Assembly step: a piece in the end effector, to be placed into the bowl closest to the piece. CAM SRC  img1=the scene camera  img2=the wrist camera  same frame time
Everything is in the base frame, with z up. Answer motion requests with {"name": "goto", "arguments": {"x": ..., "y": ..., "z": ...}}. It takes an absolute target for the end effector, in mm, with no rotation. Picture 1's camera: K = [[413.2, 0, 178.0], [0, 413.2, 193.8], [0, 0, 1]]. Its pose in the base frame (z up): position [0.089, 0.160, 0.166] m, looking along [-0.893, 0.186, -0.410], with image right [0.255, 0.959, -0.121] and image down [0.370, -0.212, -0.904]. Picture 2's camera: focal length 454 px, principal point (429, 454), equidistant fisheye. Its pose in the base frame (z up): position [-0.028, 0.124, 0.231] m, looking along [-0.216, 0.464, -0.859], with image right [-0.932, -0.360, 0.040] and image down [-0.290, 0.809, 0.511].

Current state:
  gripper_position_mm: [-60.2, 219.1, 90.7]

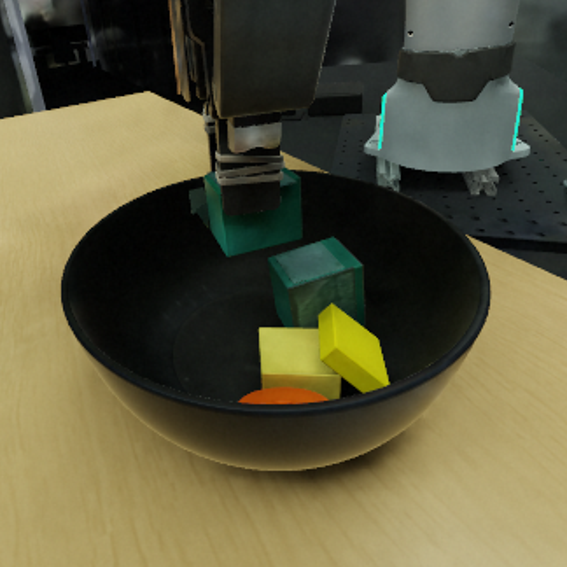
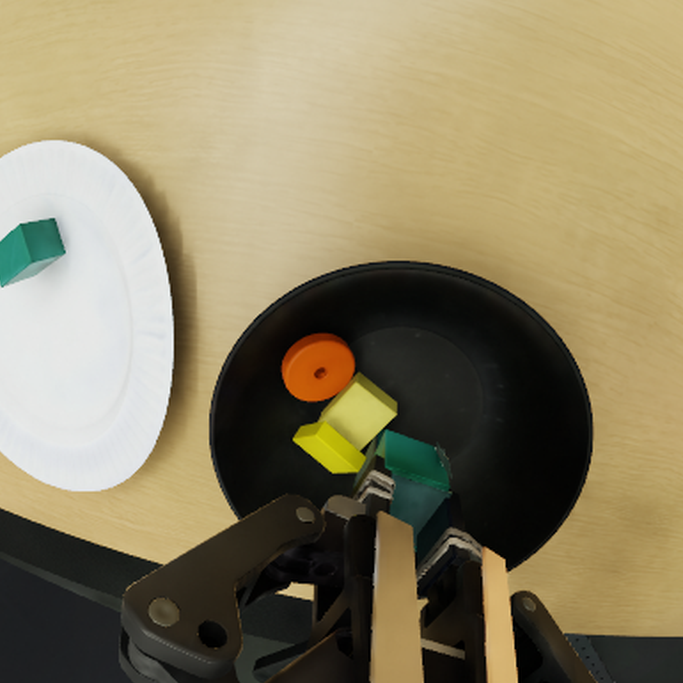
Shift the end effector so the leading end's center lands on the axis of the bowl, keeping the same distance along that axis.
{"name": "goto", "arguments": {"x": -60.5, "y": 219.5, "z": 90.7}}

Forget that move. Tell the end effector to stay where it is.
{"name": "goto", "arguments": {"x": -60.2, "y": 219.1, "z": 90.7}}
